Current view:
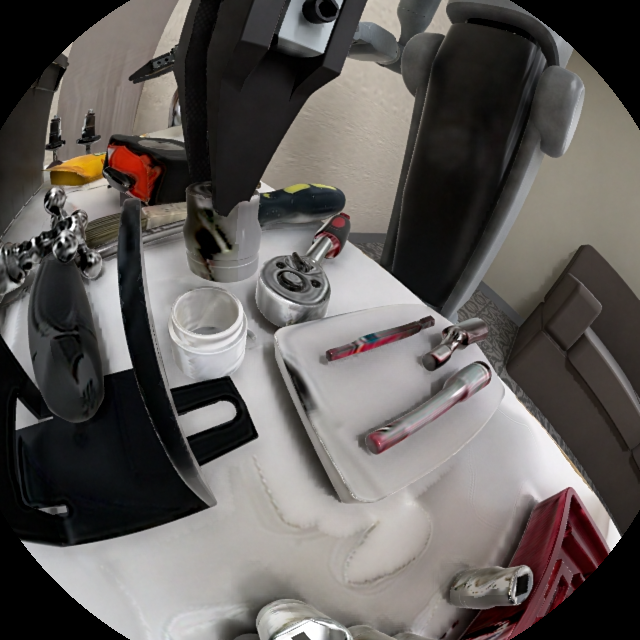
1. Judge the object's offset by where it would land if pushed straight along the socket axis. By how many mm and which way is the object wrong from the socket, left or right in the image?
4 mm right
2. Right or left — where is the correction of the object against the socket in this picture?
Left
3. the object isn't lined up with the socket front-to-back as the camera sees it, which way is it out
back, away from the camera
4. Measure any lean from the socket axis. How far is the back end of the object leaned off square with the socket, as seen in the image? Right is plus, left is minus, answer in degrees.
-4°
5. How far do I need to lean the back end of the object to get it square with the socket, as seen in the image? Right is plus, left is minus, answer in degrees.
4°
